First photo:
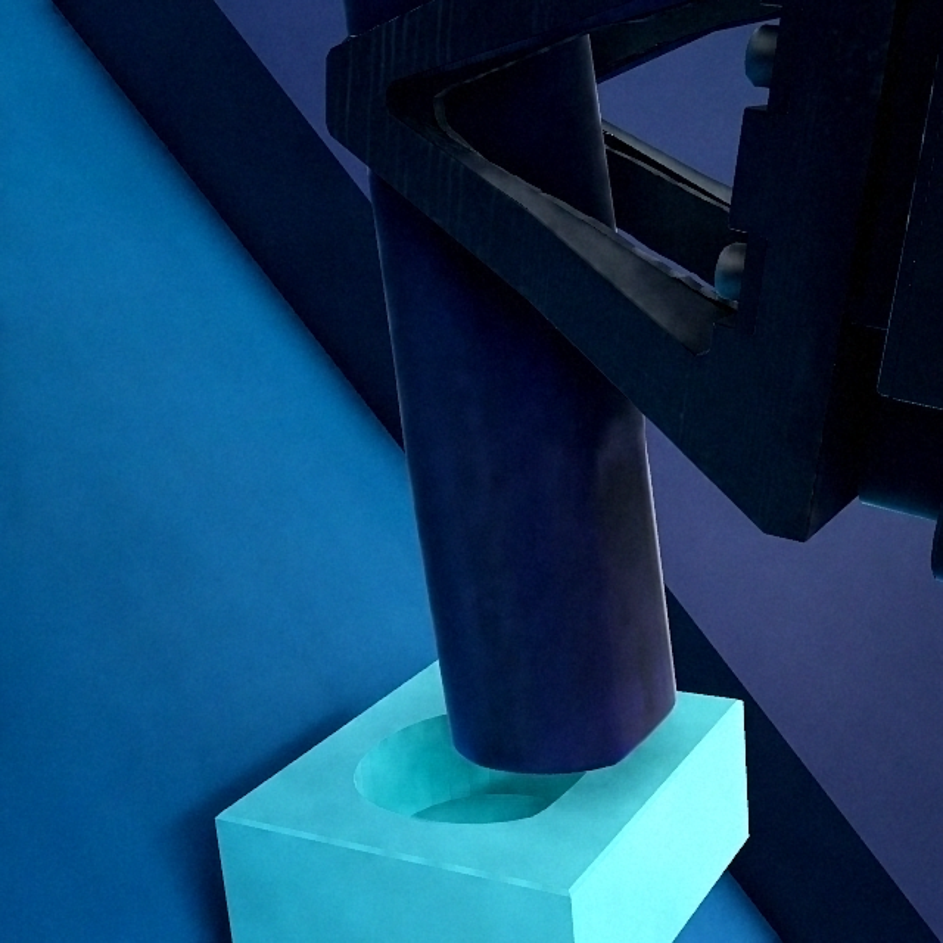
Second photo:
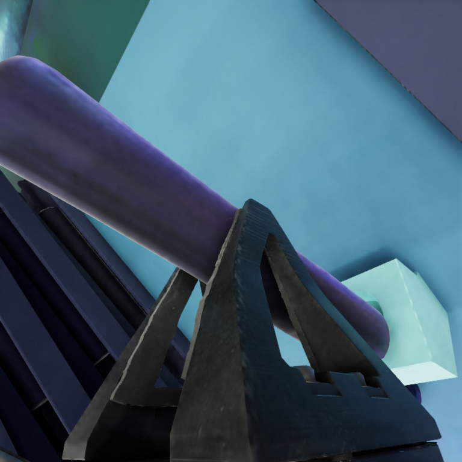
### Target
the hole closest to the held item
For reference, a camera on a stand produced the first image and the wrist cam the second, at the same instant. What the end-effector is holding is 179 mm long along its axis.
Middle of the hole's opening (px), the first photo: (483, 761)
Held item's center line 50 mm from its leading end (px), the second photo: (295, 295)
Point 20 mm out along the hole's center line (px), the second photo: (329, 310)
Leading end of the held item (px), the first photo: (566, 728)

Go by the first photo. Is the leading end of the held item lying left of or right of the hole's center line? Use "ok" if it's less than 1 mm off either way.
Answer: Right

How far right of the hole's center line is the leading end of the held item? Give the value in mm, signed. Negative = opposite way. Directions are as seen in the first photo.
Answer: +12.7
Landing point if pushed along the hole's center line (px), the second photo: (364, 340)
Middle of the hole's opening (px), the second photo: (351, 322)
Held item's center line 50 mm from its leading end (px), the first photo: (519, 395)
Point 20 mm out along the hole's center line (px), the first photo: (471, 635)
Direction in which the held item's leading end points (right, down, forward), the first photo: [0.14, 0.97, 0.21]

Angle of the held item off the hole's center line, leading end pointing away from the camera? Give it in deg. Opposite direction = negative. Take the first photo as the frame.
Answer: -2

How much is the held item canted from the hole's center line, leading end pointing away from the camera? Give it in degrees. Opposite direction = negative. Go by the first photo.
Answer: -2
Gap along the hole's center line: 4.7 mm

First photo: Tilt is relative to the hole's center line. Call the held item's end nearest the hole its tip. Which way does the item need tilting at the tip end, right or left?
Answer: Left

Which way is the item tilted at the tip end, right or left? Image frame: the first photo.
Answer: Right
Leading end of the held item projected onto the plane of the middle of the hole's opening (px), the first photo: (569, 758)
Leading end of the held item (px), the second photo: (359, 337)
